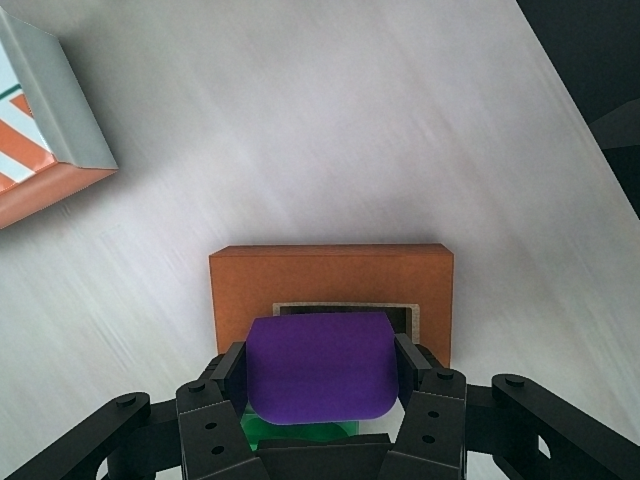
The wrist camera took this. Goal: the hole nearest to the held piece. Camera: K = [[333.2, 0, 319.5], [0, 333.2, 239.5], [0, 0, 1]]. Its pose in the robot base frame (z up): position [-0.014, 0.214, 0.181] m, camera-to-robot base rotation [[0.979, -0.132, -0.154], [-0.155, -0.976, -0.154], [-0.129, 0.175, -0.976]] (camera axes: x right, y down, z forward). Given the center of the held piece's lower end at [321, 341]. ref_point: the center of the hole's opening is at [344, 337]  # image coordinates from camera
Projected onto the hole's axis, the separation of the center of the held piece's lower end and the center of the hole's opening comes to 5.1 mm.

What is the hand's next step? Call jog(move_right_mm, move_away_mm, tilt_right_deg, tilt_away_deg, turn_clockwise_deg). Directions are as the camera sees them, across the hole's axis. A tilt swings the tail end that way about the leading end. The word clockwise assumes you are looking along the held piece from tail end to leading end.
jog(11.0, -2.4, -9, -2, 0)

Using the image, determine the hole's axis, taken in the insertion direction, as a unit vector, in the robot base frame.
[0.00, 0.00, -1.00]

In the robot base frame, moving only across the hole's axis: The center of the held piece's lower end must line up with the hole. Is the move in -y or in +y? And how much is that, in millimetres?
-y, 1 mm

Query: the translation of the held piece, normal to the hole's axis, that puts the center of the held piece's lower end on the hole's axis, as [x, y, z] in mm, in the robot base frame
[11.2, -1.3, 0.0]
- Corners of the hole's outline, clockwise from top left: [279, 304], [412, 306], [411, 371], [282, 366]
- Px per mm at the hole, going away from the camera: 1.9
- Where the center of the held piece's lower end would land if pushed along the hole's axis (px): [322, 337]
